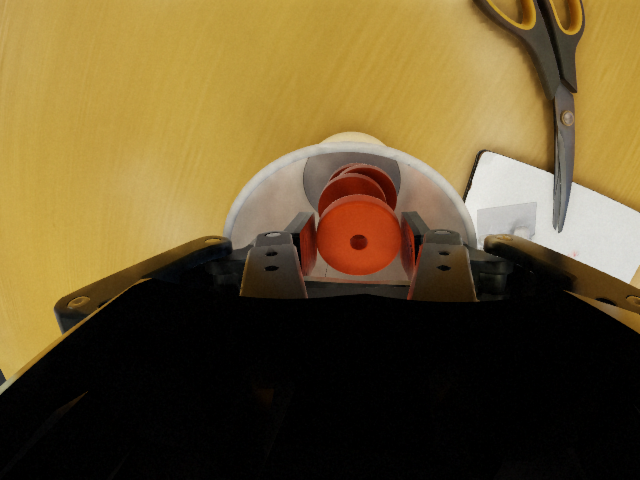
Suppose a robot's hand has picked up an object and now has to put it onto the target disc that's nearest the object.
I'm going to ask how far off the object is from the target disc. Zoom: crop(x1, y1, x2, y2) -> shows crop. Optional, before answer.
crop(290, 150, 430, 290)
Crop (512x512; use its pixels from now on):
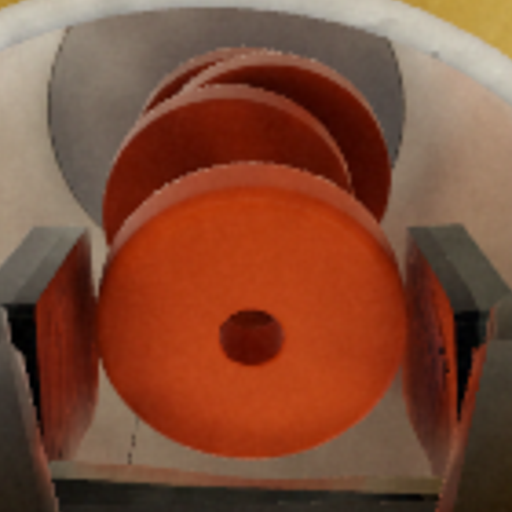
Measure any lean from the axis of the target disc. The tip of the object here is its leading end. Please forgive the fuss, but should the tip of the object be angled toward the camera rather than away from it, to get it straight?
No
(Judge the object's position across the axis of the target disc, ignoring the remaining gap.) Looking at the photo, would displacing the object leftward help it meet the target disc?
Yes
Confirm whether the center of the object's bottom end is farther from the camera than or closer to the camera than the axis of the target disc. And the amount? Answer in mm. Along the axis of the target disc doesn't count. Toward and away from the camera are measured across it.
closer, 2 mm
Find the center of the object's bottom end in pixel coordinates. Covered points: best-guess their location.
[251, 296]
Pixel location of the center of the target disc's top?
[229, 224]
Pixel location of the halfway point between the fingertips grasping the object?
[251, 307]
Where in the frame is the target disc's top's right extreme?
[355, 226]
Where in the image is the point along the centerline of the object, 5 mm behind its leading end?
[251, 317]
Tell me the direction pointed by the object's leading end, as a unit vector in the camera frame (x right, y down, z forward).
[0.09, -0.52, 0.85]
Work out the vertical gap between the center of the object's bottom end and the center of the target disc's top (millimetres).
28 mm
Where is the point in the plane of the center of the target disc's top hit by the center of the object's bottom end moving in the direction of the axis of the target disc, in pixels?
[250, 211]
